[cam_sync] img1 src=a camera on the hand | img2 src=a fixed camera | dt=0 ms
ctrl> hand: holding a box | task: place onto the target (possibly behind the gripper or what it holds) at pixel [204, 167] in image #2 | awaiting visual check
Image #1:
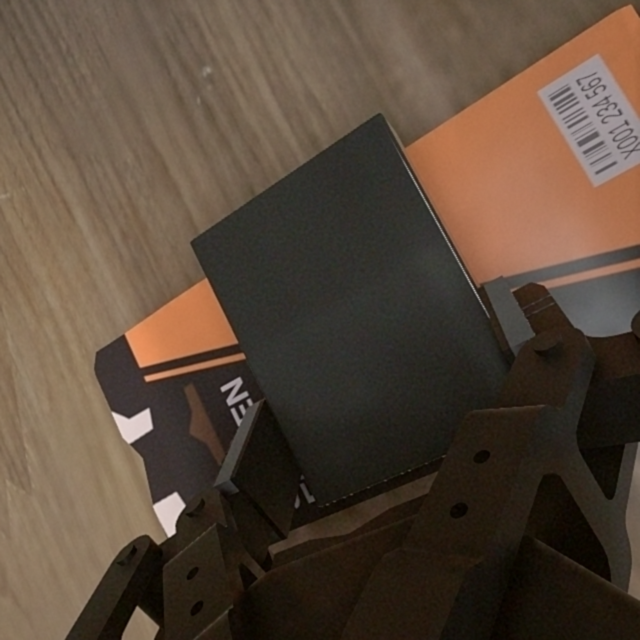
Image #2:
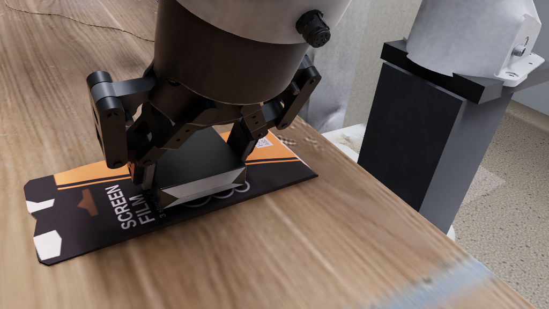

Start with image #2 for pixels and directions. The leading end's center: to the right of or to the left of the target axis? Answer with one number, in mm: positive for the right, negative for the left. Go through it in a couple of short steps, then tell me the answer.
Leading end at (183, 164), target at (204, 167)
Gap along the axis ≈ 3.6 mm
Pushed straight on, it lands at (183, 168)
Its miss has a component of 21.2 px to the left
Scale that way ≈ 1.23 px/mm
Offset = 21.2 / 1.23 = 17.2 mm
Answer: -17.2
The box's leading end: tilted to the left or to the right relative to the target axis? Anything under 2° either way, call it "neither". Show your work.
Leading end at (183, 164)
10 mm back along its center line: (183, 154)
If it were straight, that would be at (182, 154)
The difference has a component of 0.2 px to the right
At about 1.28 px/mm, that's 0.2 / 1.28 = 0.2 mm
Its back end leans asin(0.2 / 10) = 1° that way, so its leading end points to the left
Answer: neither
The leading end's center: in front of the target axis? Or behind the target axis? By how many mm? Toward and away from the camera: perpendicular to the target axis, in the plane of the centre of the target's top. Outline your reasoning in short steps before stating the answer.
Leading end at (183, 164), target at (204, 167)
Gap along the axis ≈ 3.6 mm
Pushed straight on, it lands at (183, 168)
Its miss has a component of 0.0 px toward the viewer
Scale that way ≈ 0.72 px/mm
Offset = 0.0 / 0.72 = 0.0 mm
Answer: 0.0 mm
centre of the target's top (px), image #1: (423, 309)
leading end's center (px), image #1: (365, 315)
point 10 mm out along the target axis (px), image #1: (417, 310)
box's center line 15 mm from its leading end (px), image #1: (351, 317)
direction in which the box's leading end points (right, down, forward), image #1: [0.34, -0.06, 0.94]
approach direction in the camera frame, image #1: [0.35, -0.05, 0.93]
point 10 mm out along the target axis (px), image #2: (204, 157)
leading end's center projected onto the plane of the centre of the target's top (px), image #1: (368, 314)
